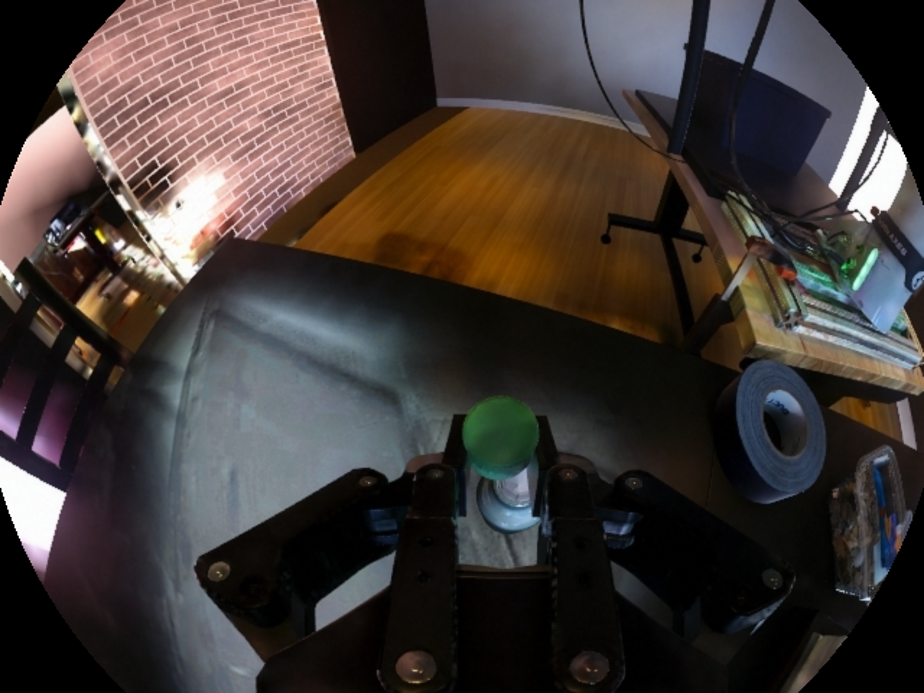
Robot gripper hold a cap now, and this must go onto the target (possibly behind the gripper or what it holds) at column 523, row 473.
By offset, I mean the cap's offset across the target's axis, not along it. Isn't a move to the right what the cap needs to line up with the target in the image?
Yes
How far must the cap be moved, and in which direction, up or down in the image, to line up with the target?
6.2 mm down
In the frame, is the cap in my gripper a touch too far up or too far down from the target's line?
up
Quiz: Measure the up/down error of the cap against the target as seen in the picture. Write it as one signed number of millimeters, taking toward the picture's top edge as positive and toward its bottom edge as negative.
+6.2 mm
